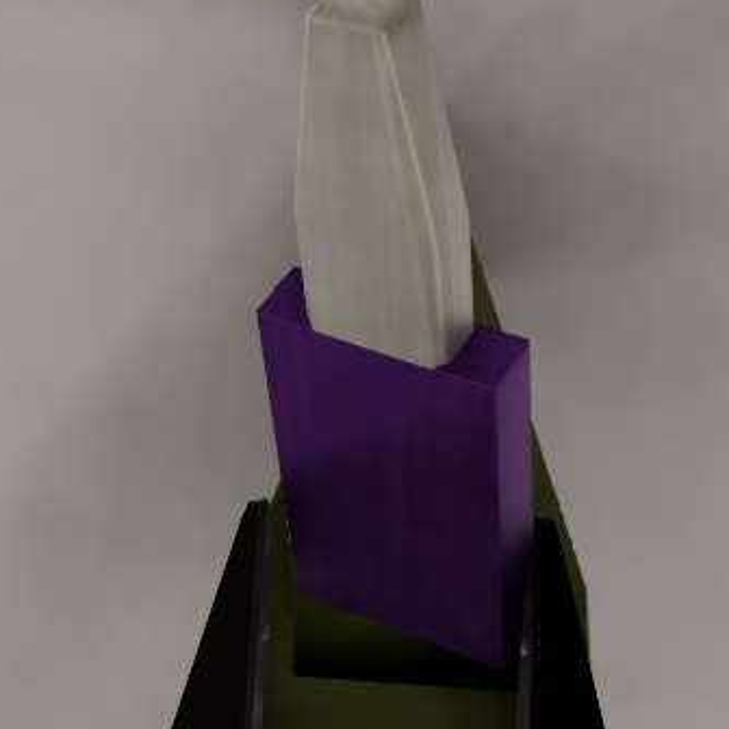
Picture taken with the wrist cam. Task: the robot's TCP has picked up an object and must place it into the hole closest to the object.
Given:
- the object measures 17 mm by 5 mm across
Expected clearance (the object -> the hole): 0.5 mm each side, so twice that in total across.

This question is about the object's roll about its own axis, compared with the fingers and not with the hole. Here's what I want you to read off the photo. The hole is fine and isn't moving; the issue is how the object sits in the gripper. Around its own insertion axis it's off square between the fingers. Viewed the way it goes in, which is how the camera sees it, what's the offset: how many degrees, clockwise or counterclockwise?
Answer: 26.0 degrees clockwise
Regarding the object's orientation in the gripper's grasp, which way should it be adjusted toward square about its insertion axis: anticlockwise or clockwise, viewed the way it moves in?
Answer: Anticlockwise
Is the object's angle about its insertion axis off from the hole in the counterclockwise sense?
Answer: No.
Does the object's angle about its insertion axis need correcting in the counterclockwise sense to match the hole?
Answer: Yes.
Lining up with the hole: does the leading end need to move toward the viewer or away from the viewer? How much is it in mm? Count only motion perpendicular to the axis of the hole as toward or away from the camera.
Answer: 0 mm
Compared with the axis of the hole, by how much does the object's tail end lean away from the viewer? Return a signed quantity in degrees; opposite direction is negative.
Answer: 0.6
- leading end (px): (413, 606)
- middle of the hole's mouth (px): (414, 651)
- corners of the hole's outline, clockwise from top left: (295, 611), (534, 628), (536, 693), (290, 676)
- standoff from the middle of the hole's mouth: 6 mm
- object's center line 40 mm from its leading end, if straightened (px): (463, 180)
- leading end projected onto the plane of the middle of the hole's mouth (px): (407, 653)
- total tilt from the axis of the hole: 7.2°
